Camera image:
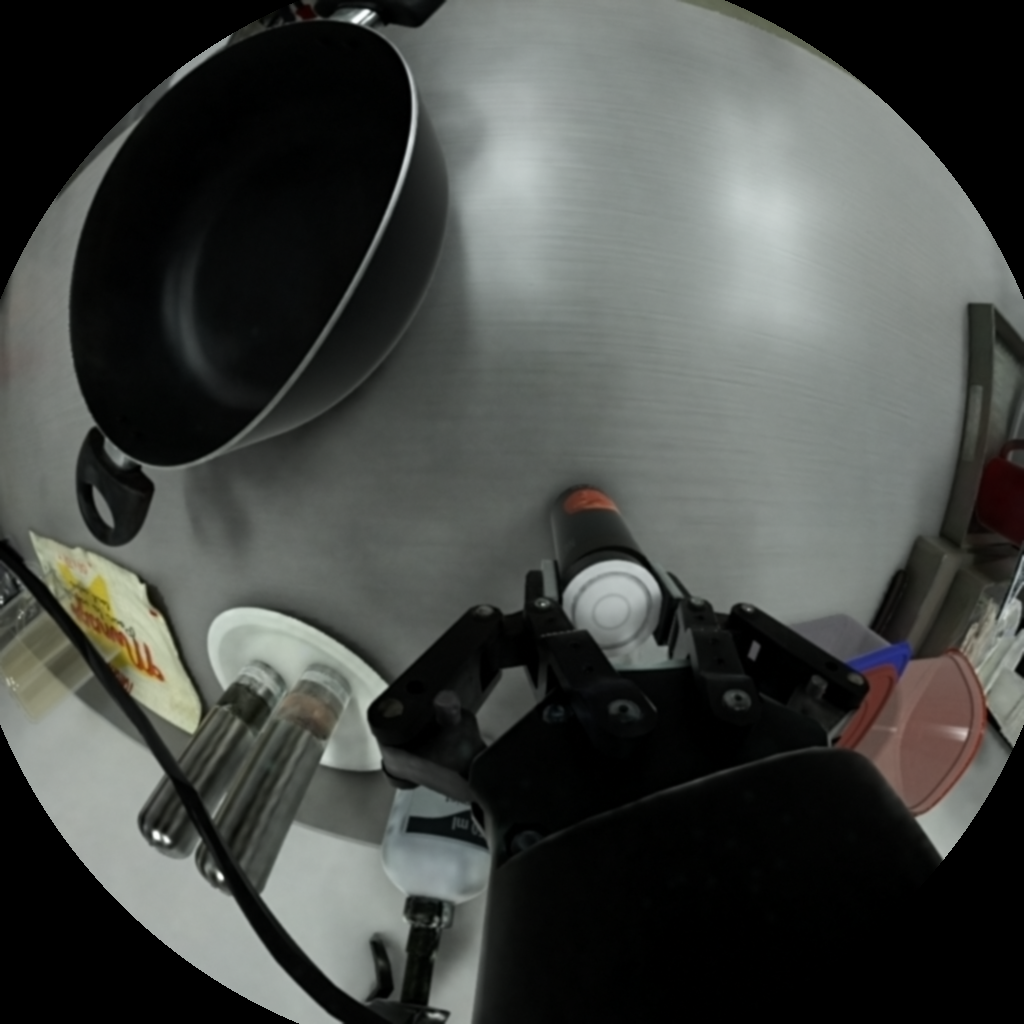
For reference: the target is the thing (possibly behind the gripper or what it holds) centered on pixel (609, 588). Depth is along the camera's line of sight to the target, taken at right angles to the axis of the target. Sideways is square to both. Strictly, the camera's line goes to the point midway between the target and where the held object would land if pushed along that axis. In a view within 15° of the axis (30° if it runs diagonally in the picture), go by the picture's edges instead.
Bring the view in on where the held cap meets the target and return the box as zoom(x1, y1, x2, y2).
zoom(490, 490, 700, 700)
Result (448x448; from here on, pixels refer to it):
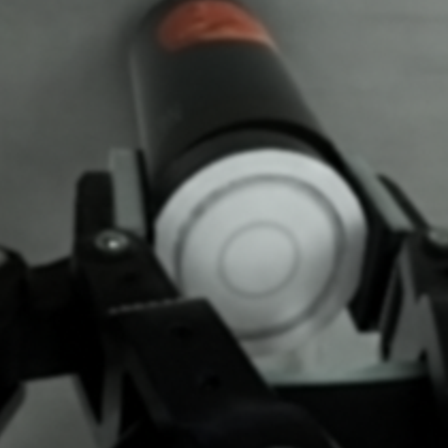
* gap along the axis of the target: 7 mm
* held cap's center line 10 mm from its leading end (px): [256, 254]
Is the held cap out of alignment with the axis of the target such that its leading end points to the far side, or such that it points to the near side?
far side
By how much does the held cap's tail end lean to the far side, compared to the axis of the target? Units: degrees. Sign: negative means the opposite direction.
-10
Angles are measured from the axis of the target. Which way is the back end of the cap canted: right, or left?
It's canted right.
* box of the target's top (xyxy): [153, 118, 351, 292]
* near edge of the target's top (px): [225, 124]
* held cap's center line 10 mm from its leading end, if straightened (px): [254, 263]
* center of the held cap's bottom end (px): [245, 232]
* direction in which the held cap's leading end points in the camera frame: [0.03, -0.17, 0.99]
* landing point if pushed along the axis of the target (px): [239, 214]
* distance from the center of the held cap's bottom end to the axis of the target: 3 mm
